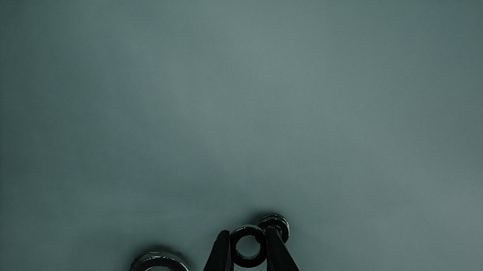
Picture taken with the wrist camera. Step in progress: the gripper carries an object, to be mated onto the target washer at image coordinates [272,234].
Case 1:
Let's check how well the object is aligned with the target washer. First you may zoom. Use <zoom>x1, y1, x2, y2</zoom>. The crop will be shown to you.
<zoom>170, 141, 300, 271</zoom>
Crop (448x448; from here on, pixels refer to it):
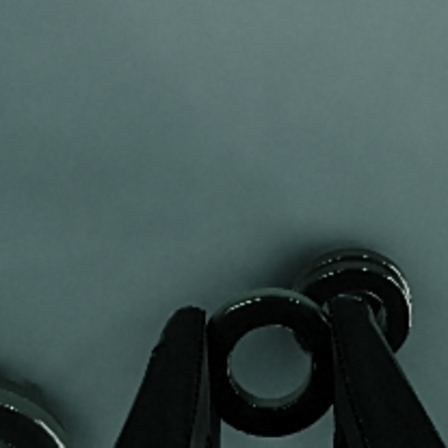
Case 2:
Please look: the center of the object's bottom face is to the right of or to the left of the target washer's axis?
left
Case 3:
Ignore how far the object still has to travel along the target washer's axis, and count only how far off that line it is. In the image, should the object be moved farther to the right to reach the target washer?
Yes
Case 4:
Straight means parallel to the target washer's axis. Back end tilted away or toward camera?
toward
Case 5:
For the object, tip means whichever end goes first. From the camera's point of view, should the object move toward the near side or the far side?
Toward the far side.
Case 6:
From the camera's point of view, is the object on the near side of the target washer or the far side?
The near side.
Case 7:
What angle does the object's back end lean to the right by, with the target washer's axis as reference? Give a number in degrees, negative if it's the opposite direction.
+1
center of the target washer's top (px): (352, 321)
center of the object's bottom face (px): (270, 358)
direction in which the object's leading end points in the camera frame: [-0.01, -0.04, 1.00]
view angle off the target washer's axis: 41°
